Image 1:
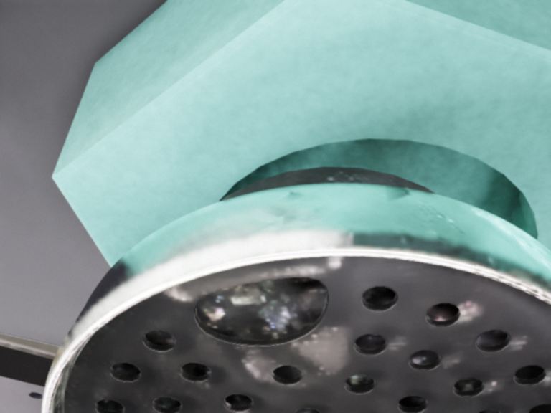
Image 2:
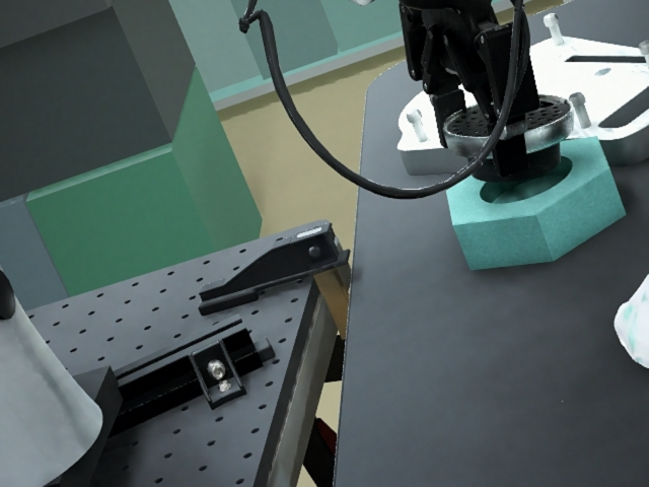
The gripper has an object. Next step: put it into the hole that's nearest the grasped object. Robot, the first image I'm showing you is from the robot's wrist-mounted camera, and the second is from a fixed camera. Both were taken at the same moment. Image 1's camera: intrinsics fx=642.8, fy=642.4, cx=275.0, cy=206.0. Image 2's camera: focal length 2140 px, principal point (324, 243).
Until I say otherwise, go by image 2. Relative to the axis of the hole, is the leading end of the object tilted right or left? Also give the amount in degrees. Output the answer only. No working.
left, 11°
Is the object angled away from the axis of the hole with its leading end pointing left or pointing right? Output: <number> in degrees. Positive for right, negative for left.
-11
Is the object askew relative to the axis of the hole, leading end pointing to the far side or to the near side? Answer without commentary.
near side
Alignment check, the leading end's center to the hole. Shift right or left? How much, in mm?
right, 3.3 mm
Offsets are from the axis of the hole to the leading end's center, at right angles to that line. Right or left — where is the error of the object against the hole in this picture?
Left
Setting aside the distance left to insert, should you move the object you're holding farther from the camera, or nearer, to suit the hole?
Nearer
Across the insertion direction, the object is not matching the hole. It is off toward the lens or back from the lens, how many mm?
Back from the lens, 6.8 mm.
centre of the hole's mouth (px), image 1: (366, 257)
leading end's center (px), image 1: (330, 293)
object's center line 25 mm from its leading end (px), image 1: (332, 399)
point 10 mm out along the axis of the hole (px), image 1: (368, 298)
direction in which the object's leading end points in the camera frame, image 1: [0.05, -0.61, 0.79]
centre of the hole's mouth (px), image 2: (525, 179)
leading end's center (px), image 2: (515, 166)
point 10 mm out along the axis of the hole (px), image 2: (520, 166)
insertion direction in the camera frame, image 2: [0.36, 0.86, 0.37]
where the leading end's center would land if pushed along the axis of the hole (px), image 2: (519, 177)
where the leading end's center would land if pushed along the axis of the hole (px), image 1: (329, 259)
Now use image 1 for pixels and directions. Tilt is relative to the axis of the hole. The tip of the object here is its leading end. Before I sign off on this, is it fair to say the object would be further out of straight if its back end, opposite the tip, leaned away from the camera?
No
